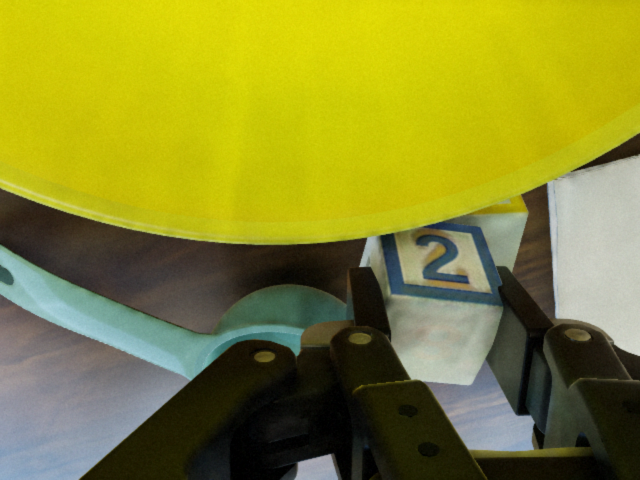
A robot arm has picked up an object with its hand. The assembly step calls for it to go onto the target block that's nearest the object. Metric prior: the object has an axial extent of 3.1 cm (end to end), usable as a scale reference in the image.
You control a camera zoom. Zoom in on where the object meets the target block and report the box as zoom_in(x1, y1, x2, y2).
zoom_in(240, 70, 610, 440)
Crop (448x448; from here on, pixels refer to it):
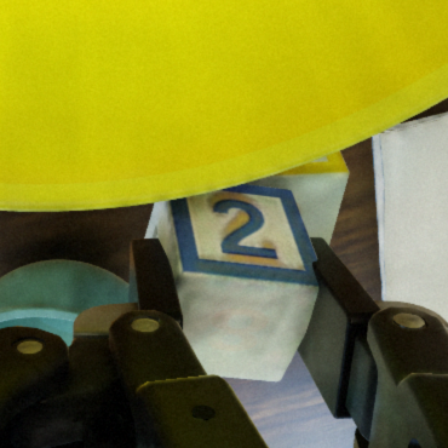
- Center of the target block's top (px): (275, 223)
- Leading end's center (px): (210, 229)
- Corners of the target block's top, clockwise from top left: (218, 178), (351, 172), (327, 262), (207, 268)
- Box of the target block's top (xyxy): [207, 172, 351, 268]
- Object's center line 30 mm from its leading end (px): (232, 330)
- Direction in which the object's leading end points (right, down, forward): [-0.03, -0.65, 0.76]
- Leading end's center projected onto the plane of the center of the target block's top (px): (209, 222)
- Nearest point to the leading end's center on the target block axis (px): (277, 230)
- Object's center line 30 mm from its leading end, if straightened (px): (233, 334)

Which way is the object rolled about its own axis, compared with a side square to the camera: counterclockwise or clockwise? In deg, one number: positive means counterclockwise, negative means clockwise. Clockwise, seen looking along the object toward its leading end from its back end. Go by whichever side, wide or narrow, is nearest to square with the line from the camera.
-24.3

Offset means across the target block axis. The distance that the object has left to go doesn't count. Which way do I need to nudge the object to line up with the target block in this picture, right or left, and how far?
Right, 14.8 mm

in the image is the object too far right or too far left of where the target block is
too far left

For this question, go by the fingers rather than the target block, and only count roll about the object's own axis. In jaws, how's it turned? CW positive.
+9.1°

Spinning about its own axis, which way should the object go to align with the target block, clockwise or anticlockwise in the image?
It should go anticlockwise.

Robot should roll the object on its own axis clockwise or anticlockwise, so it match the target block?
anticlockwise

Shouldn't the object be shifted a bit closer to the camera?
No

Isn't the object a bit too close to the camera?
Yes

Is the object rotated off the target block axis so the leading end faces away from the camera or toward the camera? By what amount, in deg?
Away, 2.9°

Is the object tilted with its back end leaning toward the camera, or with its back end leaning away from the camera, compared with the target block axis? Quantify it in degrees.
Toward, 2.9°
